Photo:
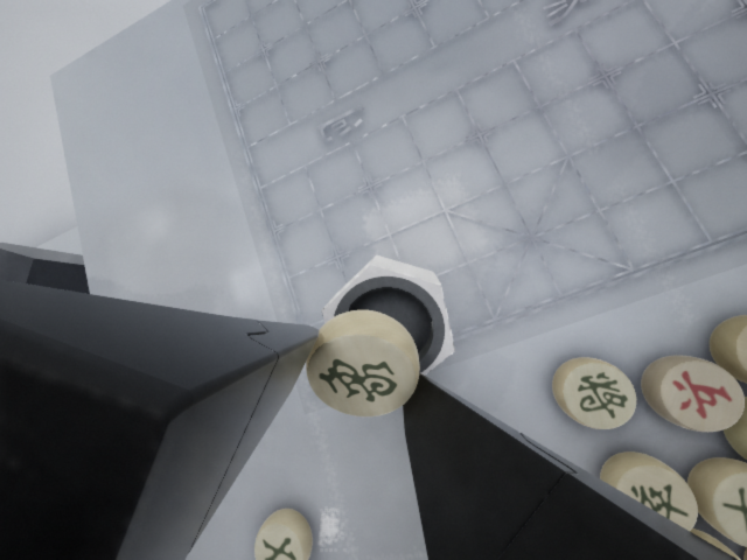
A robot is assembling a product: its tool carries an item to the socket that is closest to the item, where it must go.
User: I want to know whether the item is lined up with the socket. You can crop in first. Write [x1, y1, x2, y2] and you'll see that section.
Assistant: [250, 220, 480, 450]
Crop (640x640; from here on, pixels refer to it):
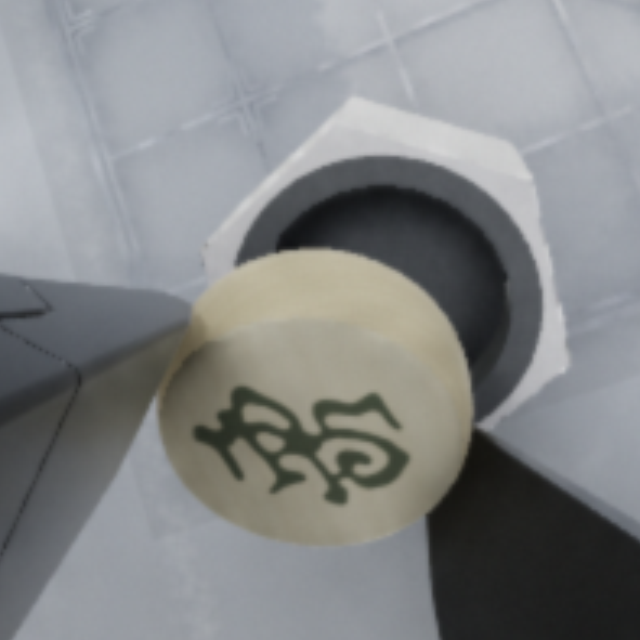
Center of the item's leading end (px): (321, 363)
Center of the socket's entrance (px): (383, 308)
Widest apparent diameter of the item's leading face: 278 px
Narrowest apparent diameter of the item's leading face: 220 px
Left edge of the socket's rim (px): (261, 281)
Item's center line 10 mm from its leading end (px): (312, 420)
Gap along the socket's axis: 20 mm
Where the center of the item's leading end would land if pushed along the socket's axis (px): (338, 302)
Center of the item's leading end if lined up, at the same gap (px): (375, 370)
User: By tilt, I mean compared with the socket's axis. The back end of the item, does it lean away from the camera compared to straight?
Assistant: Yes
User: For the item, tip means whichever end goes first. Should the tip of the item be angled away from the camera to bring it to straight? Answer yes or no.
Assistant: yes
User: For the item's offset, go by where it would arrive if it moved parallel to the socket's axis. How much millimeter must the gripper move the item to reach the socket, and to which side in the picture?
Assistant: 7 mm to the right
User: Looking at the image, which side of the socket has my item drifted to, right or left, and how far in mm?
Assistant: Left, 7 mm
